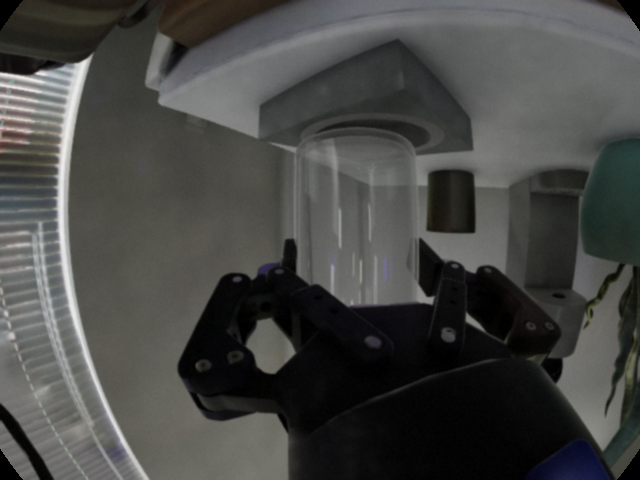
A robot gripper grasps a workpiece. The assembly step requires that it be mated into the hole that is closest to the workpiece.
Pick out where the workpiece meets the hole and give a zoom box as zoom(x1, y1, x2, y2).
zoom(210, 30, 520, 340)
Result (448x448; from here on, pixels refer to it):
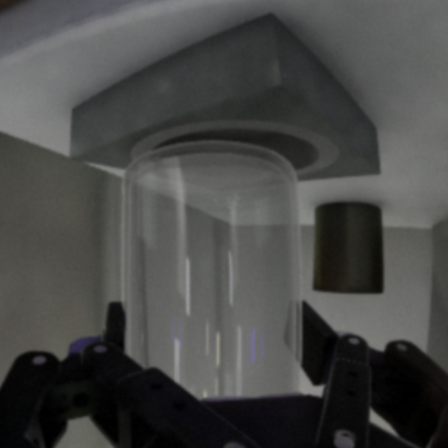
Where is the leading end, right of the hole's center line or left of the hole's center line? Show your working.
Leading end at (209, 168), hole at (234, 157)
Gap along the axis ≈ 6.6 mm
Pushed straight in, it lands at (208, 154)
Its miss has a component of 26.0 px left
Scale that way ≈ 2.26 px/mm
Offset = 26.0 / 2.26 = 11.5 mm
Answer: left
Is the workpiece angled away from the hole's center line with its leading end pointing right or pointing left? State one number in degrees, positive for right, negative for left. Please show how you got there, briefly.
Leading end at (209, 168)
50 mm back along its center line: (212, 283)
If it were straight, that would be at (210, 283)
The difference has a component of 2.2 px right
At about 2.36 px/mm, that's 2.2 / 2.36 = 0.9 mm
Its back end leans asin(0.9 / 50) = 1° that way, so its leading end points left
Answer: -1
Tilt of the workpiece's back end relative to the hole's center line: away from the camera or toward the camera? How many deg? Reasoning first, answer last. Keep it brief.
If it were straight, the workpiece would be seen about 75° from end-on
It's seen about 71° from end-on
Its back end leans 75 - 71 = 4° toward the camera, so its leading end points away from the camera
Answer: toward, 4°
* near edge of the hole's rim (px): (237, 128)
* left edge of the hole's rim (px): (151, 160)
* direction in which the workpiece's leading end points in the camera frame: [-0.01, -1.00, -0.03]
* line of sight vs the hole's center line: 74°
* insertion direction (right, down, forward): [0.00, -1.00, -0.10]
